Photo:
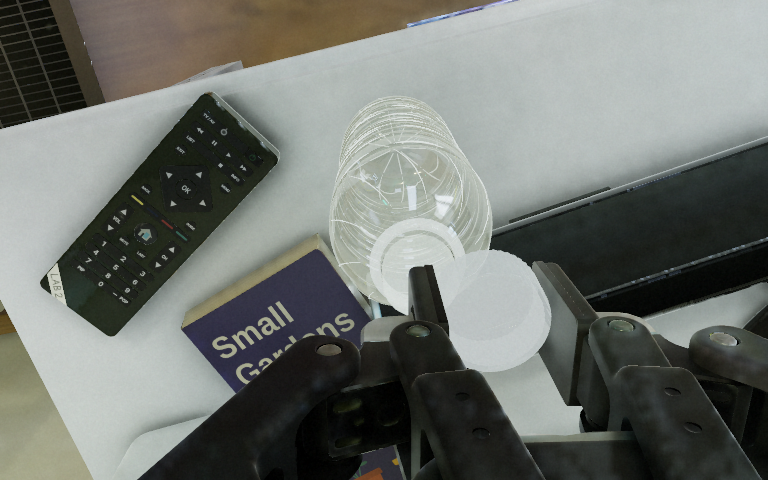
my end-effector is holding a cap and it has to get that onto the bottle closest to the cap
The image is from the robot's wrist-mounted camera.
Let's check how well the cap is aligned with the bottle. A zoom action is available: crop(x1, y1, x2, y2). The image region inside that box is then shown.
crop(310, 110, 620, 420)
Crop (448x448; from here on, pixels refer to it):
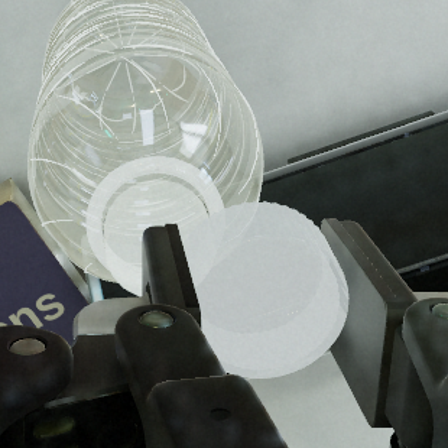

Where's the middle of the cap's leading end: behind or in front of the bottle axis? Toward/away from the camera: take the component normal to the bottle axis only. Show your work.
Leading end at (252, 273), bottle at (160, 250)
Gap along the axis ≈ 26.5 mm
Pushed straight on, it lands at (230, 216)
Its miss has a component of 13.8 px toward the viewer
Scale that way ≈ 4.26 px/mm
Offset = 13.8 / 4.26 = 3.2 mm
=> In front

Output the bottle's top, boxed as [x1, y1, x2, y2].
[105, 198, 216, 299]

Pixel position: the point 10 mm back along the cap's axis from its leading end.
(262, 300)

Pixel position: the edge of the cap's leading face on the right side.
(330, 252)

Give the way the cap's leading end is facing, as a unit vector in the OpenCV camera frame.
[-0.02, -0.38, 0.92]

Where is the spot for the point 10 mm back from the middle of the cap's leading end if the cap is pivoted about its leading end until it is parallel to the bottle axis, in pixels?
(262, 299)

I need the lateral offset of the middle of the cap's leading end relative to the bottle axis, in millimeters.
16.6 mm
